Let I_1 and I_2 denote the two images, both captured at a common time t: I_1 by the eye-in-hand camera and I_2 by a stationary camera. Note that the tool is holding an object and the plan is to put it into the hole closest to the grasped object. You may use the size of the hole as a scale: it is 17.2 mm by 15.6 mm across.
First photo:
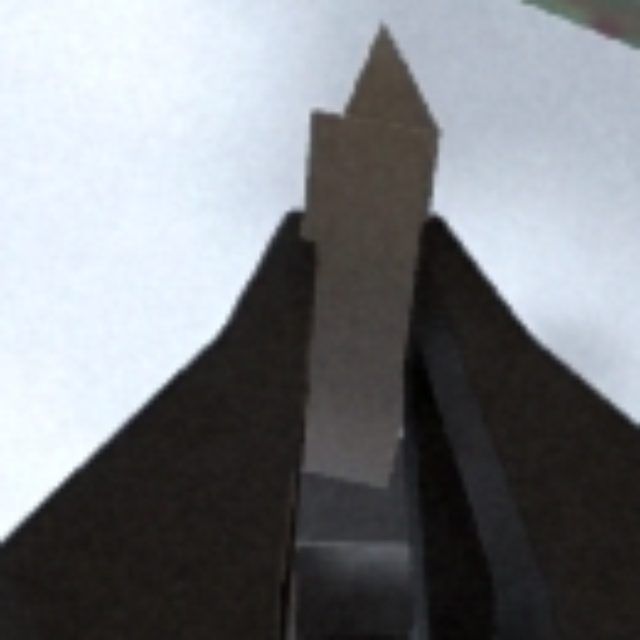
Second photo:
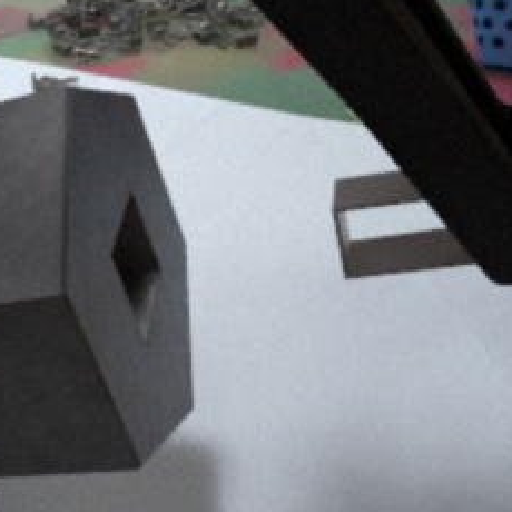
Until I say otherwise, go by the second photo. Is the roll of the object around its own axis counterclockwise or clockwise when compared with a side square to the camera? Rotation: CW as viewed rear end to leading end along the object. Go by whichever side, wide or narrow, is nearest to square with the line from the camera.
counterclockwise

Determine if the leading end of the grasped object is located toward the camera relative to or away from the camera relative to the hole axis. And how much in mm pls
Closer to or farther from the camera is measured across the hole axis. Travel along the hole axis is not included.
away, 4.5 mm

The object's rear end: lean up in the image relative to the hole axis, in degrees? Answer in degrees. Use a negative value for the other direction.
-1

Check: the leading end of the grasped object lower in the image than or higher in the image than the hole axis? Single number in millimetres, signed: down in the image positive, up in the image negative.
-0.6

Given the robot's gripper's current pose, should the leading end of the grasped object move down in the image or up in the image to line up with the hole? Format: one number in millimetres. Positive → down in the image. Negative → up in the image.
+0.6

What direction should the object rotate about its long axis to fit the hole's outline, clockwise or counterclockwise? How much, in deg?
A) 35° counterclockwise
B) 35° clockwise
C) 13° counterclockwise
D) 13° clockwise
C

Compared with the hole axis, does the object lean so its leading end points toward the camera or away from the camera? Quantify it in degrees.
toward, 1°

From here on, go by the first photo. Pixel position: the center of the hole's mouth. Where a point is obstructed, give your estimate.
(362, 598)

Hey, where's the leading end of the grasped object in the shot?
(345, 445)

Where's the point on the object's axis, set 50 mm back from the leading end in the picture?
(378, 109)

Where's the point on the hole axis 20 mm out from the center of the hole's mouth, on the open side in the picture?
(374, 502)

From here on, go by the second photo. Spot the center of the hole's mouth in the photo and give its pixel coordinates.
(137, 263)

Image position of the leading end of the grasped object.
(339, 228)

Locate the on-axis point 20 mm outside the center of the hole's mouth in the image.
(275, 242)

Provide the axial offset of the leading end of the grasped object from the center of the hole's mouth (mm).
28.1 mm

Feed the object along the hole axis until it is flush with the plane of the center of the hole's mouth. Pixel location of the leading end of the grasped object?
(146, 258)

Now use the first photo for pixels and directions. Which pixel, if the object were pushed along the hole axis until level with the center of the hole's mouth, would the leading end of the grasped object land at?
(331, 583)

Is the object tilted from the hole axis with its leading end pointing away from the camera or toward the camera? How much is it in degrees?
toward, 2°
